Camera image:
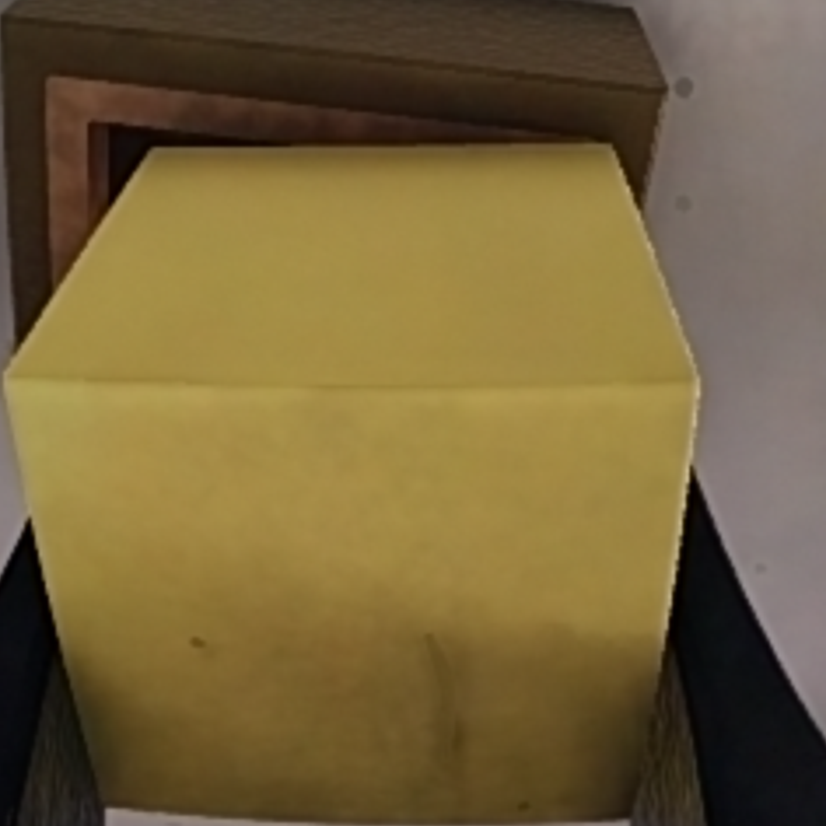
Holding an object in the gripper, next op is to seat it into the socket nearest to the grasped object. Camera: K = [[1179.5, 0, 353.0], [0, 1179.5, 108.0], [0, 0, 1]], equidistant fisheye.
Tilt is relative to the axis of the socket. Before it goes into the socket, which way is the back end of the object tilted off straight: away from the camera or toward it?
The back end is tilted 5° toward the camera.
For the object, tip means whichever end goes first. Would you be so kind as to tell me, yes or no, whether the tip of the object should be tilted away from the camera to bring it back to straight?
No
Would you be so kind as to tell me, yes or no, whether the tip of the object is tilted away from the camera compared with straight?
Yes
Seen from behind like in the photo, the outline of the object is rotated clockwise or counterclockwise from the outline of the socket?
counterclockwise
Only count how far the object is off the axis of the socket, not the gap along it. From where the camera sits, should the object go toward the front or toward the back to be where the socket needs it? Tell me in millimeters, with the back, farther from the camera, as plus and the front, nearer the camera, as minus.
+3.2 mm
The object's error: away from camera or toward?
Toward the camera.
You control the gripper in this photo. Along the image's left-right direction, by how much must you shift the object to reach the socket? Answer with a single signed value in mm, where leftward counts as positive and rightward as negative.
+11.8 mm
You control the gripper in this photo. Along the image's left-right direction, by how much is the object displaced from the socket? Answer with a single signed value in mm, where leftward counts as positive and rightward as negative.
-11.8 mm
